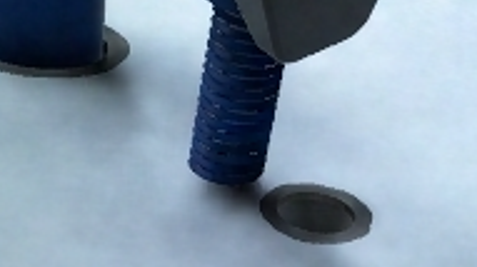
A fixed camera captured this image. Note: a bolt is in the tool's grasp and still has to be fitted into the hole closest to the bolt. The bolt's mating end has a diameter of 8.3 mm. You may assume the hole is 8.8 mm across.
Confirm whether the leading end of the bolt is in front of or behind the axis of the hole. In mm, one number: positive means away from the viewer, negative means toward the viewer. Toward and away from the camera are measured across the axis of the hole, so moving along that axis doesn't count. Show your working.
Leading end at (226, 165), hole at (316, 212)
Gap along the axis ≈ 2.2 mm
Pushed straight in, it lands at (224, 183)
Its miss has a component of 14.1 px away from the viewer
Scale that way ≈ 4.45 px/mm
Offset = 14.1 / 4.45 = 3.2 mm
So: 3.2
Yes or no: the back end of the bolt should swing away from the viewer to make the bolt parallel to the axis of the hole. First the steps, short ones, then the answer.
If it were straight, the bolt would be seen about 61° from end-on
It's seen about 58° from end-on
Its back end leans 61 - 58 = 3° toward the viewer, so its leading end points away from the viewer
So: Yes
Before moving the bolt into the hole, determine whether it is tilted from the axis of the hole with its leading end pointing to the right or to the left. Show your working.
Leading end at (226, 165)
10 mm back along its center line: (240, 86)
If it were straight, that would be at (236, 83)
The difference has a component of 4.8 px to the right
At about 9.73 px/mm, that's 4.8 / 9.73 = 0.5 mm
Its back end leans asin(0.5 / 10) = 3° that way, so its leading end points to the left
So: Left
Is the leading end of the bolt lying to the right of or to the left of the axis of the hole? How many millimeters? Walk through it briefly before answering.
Leading end at (226, 165), hole at (316, 212)
Gap along the axis ≈ 2.2 mm
Pushed straight in, it lands at (224, 183)
Its miss has a component of 95.8 px to the left
Scale that way ≈ 9.14 px/mm
Offset = 95.8 / 9.14 = 10.5 mm
So: 10.5 mm left
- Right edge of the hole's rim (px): (356, 218)
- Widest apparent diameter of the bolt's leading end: 77 px
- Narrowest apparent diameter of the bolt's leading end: 39 px
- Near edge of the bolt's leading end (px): (221, 185)
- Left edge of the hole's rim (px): (276, 205)
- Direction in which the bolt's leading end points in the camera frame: [-0.29, 0.77, 0.57]
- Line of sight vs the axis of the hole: 60 deg
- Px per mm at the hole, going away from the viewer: 4.5
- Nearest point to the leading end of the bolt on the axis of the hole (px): (319, 195)
